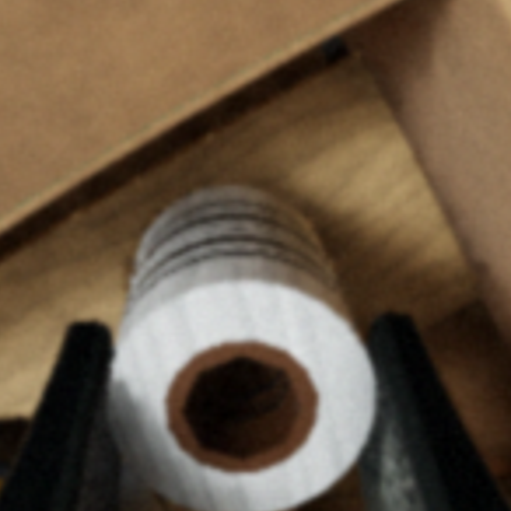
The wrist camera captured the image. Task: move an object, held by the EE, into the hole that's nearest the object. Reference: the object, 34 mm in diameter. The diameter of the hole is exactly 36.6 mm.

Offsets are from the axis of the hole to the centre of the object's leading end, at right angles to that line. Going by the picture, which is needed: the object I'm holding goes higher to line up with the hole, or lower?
lower
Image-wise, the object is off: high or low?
High
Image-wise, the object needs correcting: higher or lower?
Lower
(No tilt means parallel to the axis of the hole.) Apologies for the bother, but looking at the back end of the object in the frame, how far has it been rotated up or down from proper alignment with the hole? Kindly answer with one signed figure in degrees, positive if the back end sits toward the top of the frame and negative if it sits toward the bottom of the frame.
-6.9°
